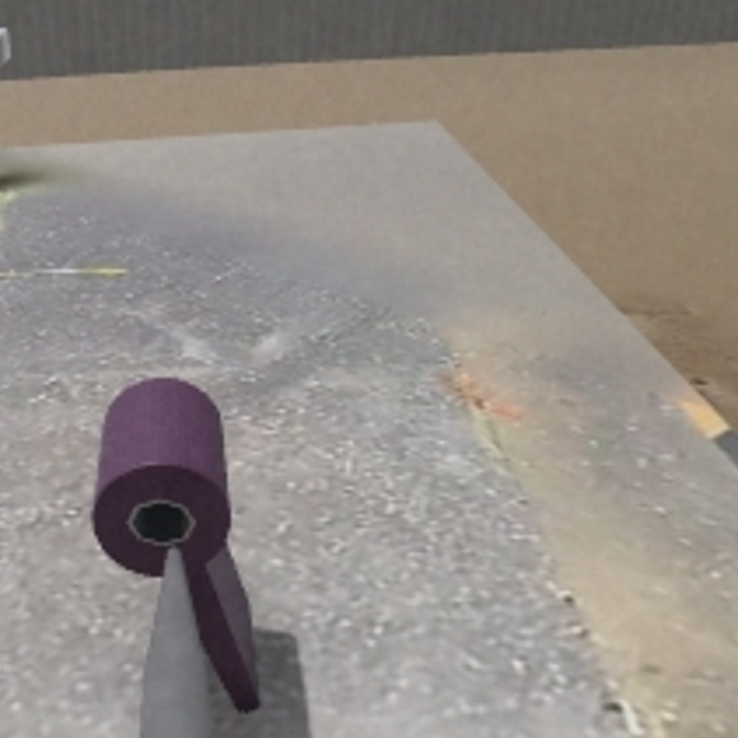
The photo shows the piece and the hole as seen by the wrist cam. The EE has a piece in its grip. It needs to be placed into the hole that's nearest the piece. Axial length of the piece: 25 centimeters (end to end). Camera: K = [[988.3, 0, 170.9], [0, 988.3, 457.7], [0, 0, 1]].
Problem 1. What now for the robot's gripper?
Move the piece 2 mm left and 2 mm to the near side. Then guide it straight in.
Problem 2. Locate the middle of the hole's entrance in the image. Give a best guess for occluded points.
(161, 522)
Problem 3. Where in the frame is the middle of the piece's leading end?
(174, 553)
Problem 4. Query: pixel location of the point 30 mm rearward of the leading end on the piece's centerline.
(174, 703)
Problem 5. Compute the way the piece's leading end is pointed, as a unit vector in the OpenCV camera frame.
[0.00, -0.52, 0.86]
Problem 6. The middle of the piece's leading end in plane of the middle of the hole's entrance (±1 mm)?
No
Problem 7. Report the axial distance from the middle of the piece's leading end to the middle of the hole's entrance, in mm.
5 mm
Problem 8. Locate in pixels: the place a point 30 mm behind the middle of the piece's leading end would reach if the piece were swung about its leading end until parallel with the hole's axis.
(174, 702)
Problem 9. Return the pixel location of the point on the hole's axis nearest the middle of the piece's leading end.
(161, 543)
